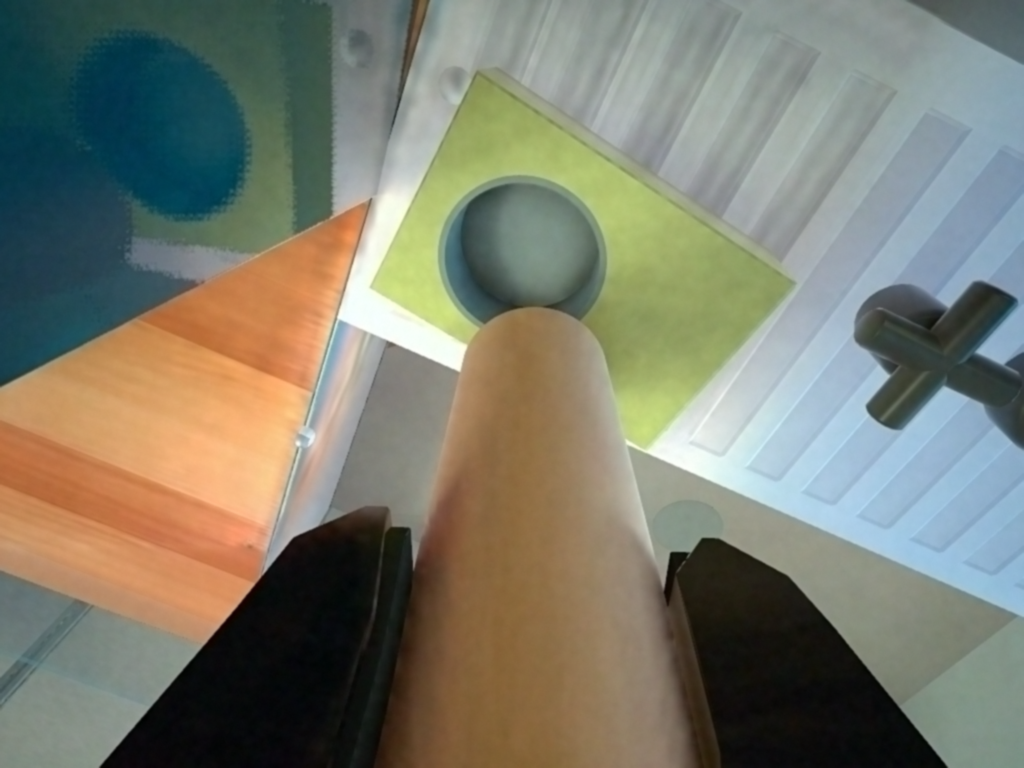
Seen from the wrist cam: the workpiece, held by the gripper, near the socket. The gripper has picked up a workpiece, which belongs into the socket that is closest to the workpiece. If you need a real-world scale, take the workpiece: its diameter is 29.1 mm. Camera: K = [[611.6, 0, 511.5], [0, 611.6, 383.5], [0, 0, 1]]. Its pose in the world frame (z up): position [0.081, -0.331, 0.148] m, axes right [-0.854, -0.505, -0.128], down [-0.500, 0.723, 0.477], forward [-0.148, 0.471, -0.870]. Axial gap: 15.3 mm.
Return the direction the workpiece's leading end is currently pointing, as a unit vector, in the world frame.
[0.07, 0.07, -0.99]

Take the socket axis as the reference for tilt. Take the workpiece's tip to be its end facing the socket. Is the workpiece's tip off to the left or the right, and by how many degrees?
The left, 5°

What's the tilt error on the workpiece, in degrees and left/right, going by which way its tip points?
5° left

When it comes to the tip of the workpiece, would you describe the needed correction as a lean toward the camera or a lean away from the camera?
Toward

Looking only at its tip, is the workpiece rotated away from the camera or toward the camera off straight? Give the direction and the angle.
Away from the camera, 3°

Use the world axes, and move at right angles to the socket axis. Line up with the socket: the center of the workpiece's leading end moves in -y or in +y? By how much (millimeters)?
-y, 13.4 mm

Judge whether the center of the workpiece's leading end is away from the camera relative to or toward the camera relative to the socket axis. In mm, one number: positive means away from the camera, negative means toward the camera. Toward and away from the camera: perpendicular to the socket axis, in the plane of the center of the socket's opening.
+16.6

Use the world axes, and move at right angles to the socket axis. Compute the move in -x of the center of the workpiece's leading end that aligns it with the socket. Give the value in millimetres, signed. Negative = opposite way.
-13.1
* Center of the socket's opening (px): [521, 263]
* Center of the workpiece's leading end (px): [533, 375]
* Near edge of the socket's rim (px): [541, 185]
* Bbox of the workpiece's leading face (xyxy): [461, 306, 606, 436]
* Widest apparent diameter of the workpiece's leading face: 145 px
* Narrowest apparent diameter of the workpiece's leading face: 129 px
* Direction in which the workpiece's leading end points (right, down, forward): [0.03, -0.46, 0.89]
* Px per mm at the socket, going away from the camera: 4.6
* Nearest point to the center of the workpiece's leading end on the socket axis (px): [511, 288]
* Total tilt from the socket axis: 6°
